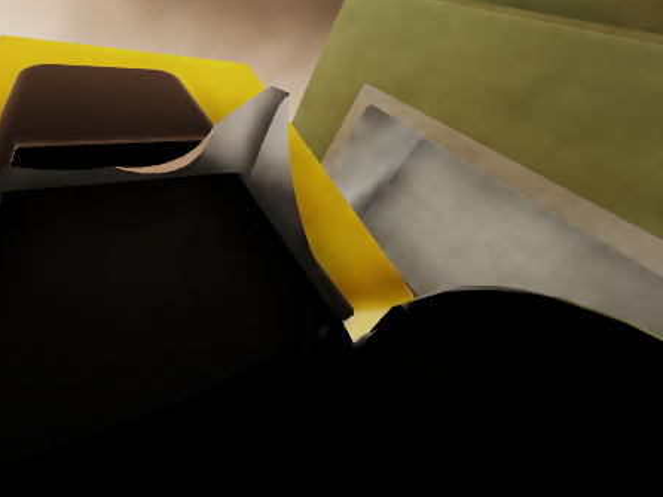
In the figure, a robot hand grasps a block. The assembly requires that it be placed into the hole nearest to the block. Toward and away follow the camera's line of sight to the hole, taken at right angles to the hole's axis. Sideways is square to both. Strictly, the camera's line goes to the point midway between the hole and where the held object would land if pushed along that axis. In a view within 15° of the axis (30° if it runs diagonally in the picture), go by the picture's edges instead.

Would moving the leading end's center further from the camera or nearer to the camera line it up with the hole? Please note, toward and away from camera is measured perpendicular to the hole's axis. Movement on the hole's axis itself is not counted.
nearer
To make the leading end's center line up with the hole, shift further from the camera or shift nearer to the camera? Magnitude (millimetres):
nearer, 3 mm
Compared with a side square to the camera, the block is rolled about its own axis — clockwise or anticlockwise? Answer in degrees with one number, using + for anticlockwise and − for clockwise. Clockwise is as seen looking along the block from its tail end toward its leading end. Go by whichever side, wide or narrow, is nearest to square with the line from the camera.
33.5
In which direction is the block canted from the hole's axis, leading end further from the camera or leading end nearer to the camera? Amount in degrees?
nearer, 3.7°
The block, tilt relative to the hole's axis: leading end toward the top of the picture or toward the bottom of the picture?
down
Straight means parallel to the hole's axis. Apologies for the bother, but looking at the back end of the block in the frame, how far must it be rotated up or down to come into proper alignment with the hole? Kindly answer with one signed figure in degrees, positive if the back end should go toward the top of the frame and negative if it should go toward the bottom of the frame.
-6.9°
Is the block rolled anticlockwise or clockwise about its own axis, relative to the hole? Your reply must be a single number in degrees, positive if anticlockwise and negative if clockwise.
-5.2
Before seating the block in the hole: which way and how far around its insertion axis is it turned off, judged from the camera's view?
clockwise 5.2°
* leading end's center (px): (249, 224)
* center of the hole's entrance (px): (401, 263)
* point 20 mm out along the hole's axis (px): (330, 282)
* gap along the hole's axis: 32 mm
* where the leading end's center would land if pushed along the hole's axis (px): (361, 206)
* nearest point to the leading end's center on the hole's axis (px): (278, 296)
